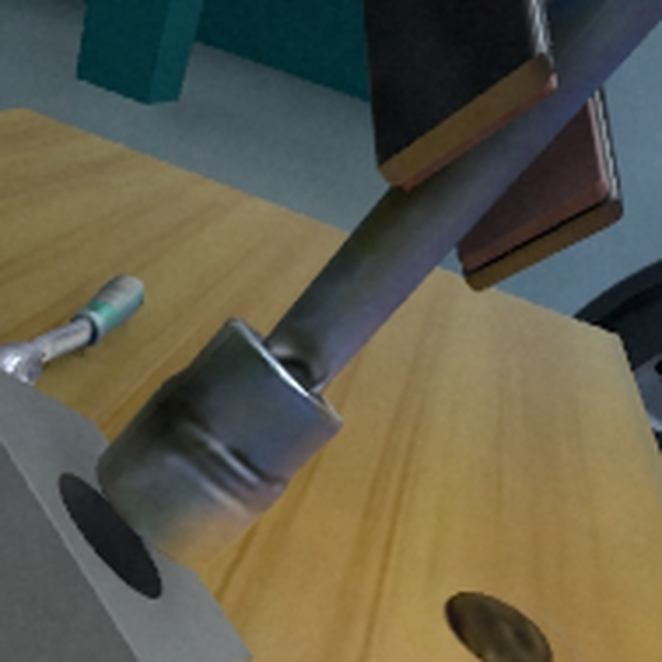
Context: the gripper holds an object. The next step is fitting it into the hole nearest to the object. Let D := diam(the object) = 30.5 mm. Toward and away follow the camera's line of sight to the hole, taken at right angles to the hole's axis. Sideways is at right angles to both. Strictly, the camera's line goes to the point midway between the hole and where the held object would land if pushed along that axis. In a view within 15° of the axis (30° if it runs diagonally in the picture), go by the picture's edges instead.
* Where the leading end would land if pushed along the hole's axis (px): [119, 540]
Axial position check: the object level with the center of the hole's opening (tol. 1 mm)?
No
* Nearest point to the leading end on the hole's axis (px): [146, 507]
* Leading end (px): [153, 512]
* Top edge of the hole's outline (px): [62, 473]
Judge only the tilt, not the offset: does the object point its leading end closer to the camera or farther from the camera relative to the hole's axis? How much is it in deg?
7° farther
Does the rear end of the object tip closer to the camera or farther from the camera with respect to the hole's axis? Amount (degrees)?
7° closer
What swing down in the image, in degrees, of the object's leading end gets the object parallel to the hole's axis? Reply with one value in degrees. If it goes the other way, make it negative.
-7
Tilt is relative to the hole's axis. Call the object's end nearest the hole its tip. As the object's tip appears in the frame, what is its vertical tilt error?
Tip tilted down
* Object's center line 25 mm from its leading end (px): [244, 417]
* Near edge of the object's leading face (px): [133, 531]
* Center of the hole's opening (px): [112, 535]
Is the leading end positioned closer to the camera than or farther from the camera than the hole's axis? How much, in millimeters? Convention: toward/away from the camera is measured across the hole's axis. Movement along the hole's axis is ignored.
Can't tell exactly from this view: somewhere between 7.0 mm closer and 4.0 mm farther. I'd look again from closer, or from another side.
